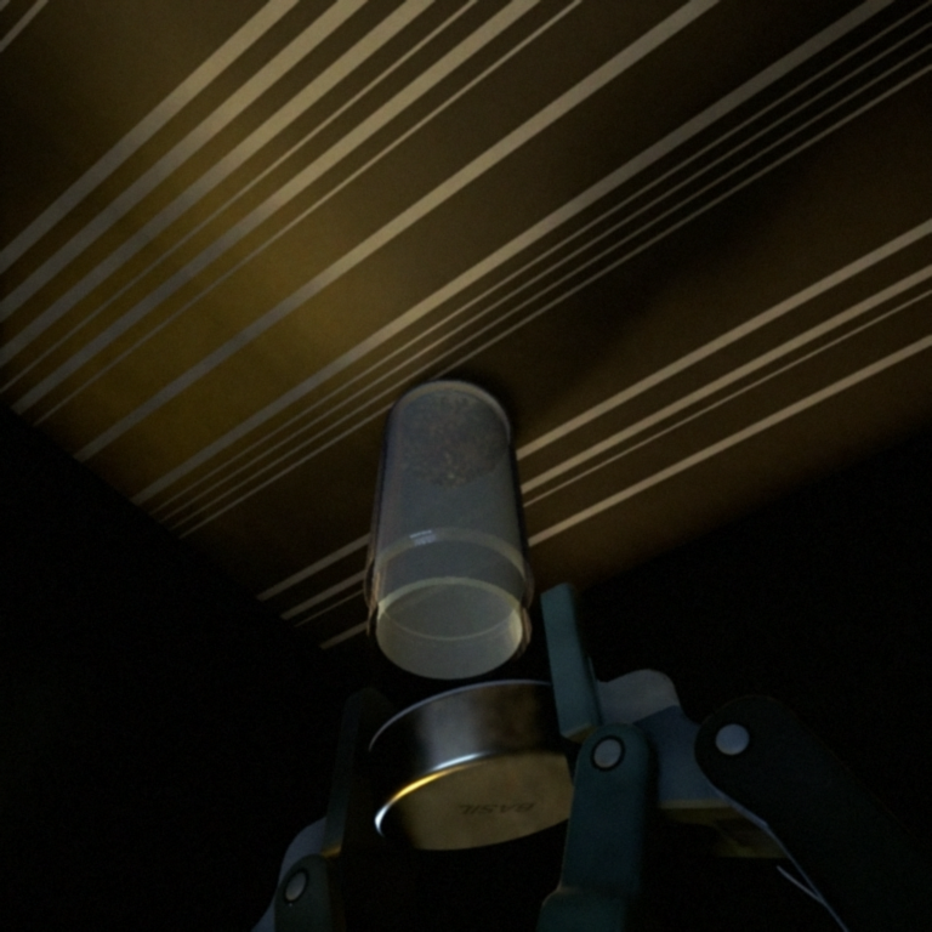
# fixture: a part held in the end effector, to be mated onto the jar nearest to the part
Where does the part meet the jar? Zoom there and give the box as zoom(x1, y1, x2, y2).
zoom(180, 280, 760, 860)
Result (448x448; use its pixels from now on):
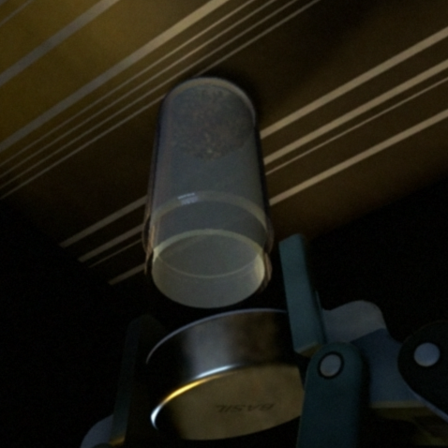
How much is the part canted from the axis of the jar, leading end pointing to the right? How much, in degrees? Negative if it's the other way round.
-9
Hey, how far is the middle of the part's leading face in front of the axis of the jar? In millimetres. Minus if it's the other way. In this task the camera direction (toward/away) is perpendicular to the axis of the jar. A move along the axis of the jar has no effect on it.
6.7
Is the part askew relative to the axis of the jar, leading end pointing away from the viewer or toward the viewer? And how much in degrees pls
8° toward
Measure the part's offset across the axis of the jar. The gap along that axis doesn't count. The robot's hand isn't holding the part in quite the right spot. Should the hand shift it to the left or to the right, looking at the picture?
It should shift it to the left.
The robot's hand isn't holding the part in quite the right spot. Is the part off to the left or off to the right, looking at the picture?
It's off to the right.
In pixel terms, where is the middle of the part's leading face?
(232, 352)
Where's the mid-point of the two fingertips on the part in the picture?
(230, 294)
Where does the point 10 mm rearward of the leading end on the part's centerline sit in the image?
(240, 391)
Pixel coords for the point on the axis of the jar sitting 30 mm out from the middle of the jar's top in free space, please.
(208, 322)
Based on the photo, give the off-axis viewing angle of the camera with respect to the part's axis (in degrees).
67
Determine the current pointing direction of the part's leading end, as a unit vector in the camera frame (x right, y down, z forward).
[-0.18, -0.70, 0.69]
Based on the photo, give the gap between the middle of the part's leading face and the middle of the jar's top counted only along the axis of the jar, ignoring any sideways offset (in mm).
43.6
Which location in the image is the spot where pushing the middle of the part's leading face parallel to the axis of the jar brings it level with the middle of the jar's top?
(226, 229)
